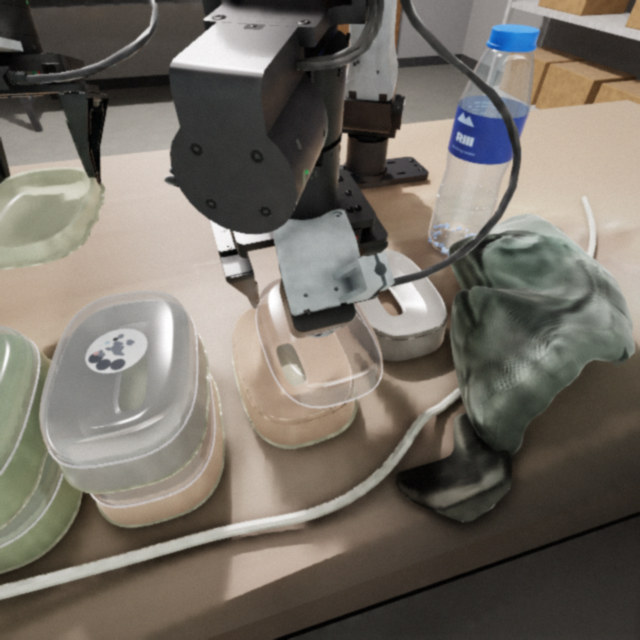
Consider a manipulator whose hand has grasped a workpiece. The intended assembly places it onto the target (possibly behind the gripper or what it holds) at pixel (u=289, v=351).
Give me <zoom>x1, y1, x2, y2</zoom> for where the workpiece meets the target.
<zoom>210, 200, 520, 510</zoom>
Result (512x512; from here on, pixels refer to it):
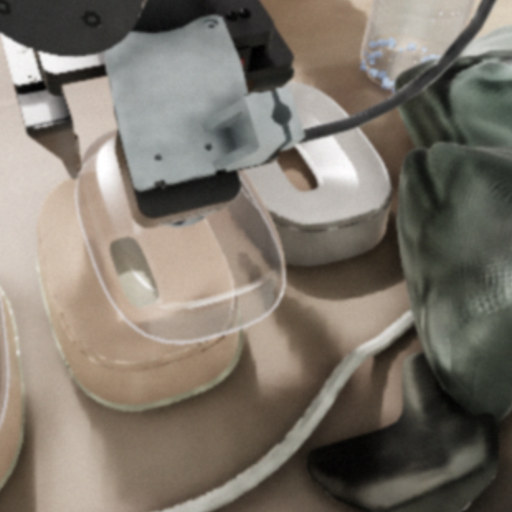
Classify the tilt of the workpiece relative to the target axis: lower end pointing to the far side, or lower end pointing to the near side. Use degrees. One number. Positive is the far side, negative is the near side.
4
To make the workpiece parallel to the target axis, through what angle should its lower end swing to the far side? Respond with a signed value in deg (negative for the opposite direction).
-4
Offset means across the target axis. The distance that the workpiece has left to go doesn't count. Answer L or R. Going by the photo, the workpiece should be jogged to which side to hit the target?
L
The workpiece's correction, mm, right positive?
-23.3 mm
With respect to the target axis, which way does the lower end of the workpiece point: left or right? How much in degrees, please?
left, 1°
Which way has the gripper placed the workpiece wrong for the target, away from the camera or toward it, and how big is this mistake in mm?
Away from the camera, 7.5 mm.
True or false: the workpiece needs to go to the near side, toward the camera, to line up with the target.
True
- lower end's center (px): (175, 225)
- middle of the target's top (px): (131, 249)
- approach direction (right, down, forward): [-0.01, 0.70, 0.71]
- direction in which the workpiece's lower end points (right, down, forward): [-0.02, 0.66, 0.75]
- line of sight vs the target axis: 40°
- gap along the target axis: 0.96 cm
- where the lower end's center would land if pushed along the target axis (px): (175, 237)
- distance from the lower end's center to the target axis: 2.45 cm
